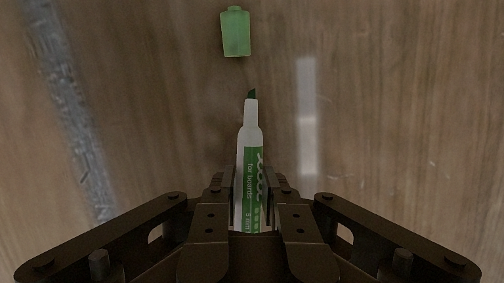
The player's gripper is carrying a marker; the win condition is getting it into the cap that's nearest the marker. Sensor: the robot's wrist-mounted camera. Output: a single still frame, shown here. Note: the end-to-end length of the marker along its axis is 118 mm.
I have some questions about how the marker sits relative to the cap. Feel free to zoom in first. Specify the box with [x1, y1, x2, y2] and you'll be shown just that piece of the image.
[170, 40, 300, 170]
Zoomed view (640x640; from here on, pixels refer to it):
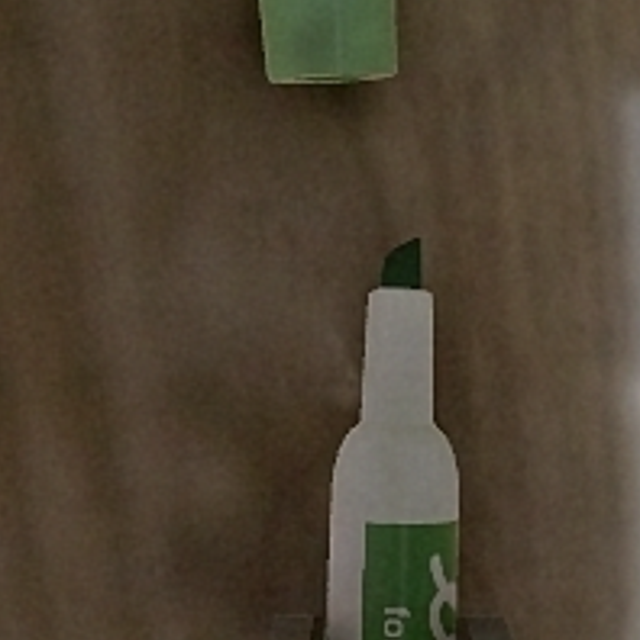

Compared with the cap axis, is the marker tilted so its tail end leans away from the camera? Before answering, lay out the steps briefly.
If it were straight, the marker would be seen about 94° from end-on
It's seen about 83° from end-on
Its tail end leans 94 - 83 = 11° toward the camera, so its leading end points away from the camera
So: No

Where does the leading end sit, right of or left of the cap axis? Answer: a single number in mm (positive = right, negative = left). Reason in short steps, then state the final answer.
Leading end at (408, 238), cap at (332, 78)
Gap along the axis ≈ 19.5 mm
Pushed straight in, it lands at (400, 73)
Its miss has a component of 68.5 px right
Scale that way ≈ 8.27 px/mm
Offset = 68.5 / 8.27 = 8.3 mm
So: +8.3

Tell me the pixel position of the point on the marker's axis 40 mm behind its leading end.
(399, 554)

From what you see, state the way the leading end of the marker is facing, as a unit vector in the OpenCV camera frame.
[0.03, -1.00, -0.10]

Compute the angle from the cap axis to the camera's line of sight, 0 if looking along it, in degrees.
86°
